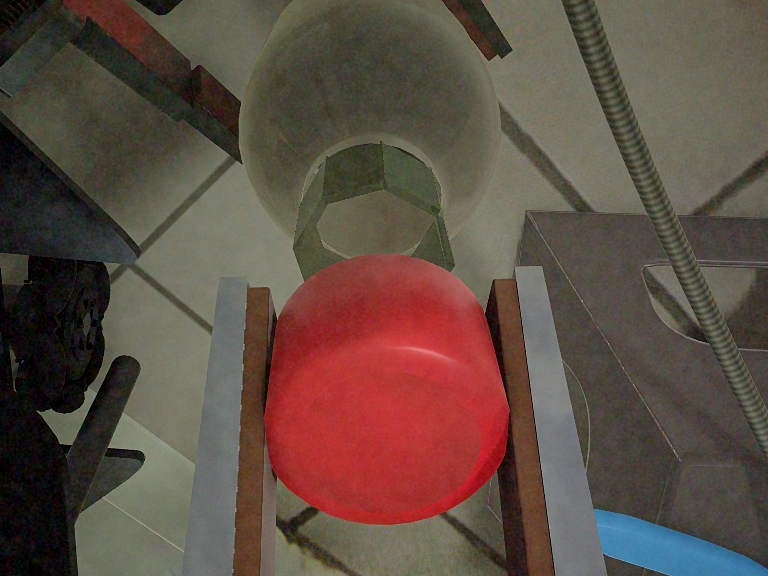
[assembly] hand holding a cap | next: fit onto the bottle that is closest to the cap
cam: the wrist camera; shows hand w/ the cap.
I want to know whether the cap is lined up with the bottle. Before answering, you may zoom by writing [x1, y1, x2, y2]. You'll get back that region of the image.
[130, 100, 600, 570]
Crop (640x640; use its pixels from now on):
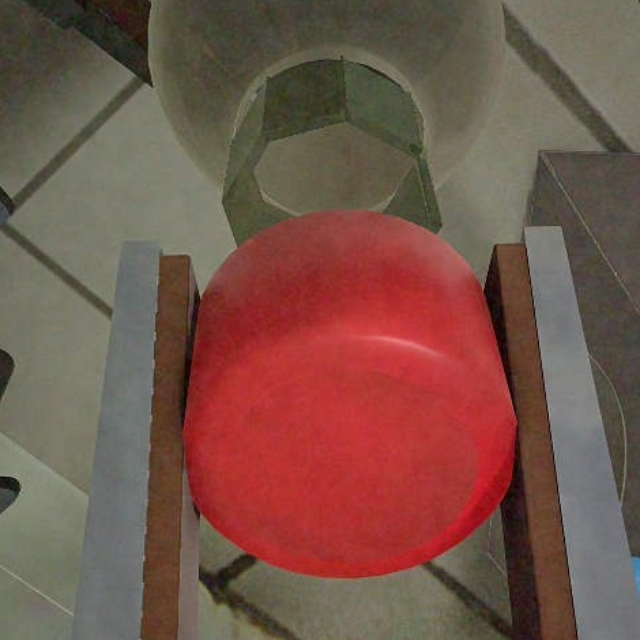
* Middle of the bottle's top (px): (333, 214)
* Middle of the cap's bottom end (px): (342, 326)
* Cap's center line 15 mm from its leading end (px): (348, 415)
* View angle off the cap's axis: 35.4 degrees
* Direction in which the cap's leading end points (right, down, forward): [-0.04, -0.53, 0.85]
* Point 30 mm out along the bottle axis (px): (335, 353)
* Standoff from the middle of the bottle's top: 14.8 mm
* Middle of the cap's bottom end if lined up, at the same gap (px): (334, 275)
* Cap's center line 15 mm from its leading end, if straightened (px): (344, 407)

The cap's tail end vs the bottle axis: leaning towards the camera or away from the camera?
Away

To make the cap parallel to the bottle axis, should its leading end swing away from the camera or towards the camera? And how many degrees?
3.9 degrees away

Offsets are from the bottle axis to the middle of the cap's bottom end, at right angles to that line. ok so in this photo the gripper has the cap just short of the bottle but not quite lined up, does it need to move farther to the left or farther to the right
farther to the left

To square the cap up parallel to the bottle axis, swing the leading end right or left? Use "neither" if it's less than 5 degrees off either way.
neither

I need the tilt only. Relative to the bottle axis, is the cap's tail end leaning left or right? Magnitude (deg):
1.2 degrees right

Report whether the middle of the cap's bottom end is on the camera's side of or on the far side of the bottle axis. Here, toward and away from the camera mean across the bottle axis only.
Far side

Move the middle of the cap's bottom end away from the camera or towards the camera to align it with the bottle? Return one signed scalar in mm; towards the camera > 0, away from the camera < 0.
6.3
